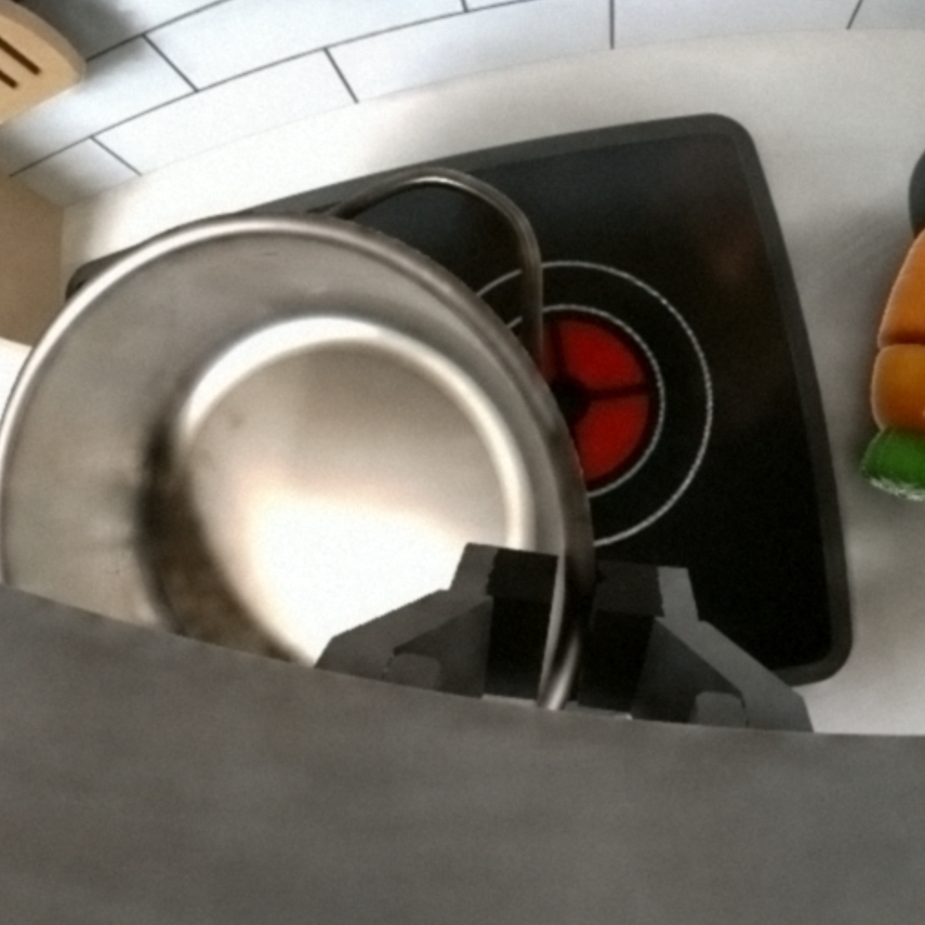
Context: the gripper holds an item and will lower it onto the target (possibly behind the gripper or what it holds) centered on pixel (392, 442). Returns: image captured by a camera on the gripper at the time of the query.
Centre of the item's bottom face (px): (328, 528)
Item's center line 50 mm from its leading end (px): (229, 561)
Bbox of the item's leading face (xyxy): [159, 326, 534, 720]
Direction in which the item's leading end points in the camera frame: [0.19, -0.01, 0.98]
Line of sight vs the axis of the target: 17.1 degrees
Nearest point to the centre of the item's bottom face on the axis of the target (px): (326, 419)
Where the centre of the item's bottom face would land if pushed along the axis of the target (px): (394, 524)

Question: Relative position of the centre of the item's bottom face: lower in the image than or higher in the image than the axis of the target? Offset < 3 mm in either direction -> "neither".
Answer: Lower

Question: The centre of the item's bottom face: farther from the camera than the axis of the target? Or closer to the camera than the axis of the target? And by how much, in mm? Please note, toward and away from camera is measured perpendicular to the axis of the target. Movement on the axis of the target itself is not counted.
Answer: Closer, 4.6 mm

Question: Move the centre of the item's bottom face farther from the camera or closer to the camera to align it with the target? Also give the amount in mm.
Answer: Farther, 4.6 mm

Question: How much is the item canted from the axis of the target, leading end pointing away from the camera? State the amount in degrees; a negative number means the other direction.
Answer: 2.0

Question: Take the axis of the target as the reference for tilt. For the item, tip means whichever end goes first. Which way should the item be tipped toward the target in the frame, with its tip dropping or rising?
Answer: dropping

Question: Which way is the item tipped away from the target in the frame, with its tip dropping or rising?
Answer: rising
